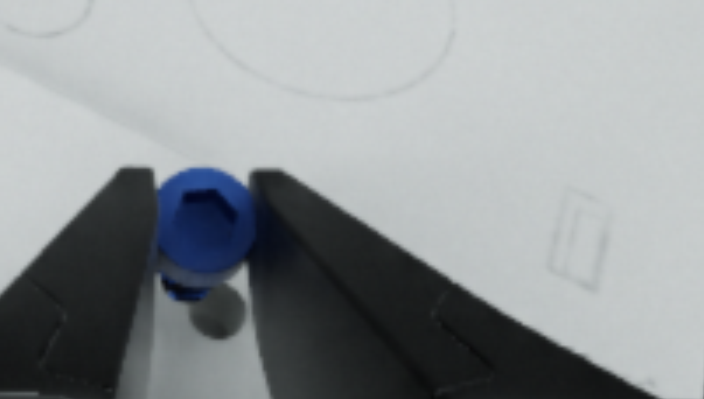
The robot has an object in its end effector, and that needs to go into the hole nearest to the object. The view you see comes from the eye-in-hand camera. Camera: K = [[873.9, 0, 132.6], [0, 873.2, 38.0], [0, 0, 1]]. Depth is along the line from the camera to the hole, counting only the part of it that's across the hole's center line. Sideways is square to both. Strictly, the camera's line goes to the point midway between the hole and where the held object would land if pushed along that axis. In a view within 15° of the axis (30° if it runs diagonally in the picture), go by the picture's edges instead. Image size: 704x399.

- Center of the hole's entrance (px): [217, 309]
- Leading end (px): [186, 274]
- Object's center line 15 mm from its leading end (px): [195, 247]
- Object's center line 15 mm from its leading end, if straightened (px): [201, 227]
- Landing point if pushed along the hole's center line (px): [179, 298]
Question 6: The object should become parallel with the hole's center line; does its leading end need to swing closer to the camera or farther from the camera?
Closer
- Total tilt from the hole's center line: 11.2°
